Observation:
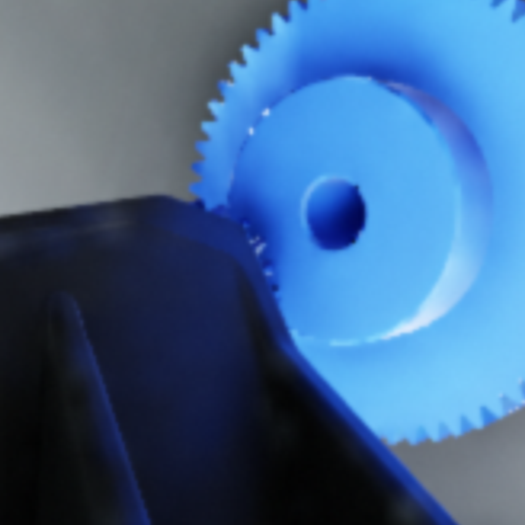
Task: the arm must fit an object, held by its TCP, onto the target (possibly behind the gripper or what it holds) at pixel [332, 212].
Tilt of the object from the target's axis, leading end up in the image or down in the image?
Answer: Up

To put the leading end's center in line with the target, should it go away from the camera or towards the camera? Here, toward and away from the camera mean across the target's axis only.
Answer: Towards

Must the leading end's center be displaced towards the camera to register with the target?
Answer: Yes

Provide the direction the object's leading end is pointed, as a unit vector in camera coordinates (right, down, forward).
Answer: [0.47, -0.32, 0.82]

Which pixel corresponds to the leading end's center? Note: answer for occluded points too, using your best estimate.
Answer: [204, 281]

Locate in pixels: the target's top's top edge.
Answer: [321, 77]

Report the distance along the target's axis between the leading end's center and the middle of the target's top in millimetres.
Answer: 4.4 mm

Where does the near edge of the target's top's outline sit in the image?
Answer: [460, 198]

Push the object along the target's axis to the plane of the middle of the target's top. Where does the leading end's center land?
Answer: [224, 278]

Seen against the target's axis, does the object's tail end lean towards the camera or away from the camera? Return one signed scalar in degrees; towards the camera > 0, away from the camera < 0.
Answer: 7

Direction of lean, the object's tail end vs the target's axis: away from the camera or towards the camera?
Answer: Towards

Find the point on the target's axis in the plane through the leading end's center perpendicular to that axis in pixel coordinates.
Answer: [314, 213]

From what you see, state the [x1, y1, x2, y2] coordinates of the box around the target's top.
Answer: [226, 75, 459, 345]
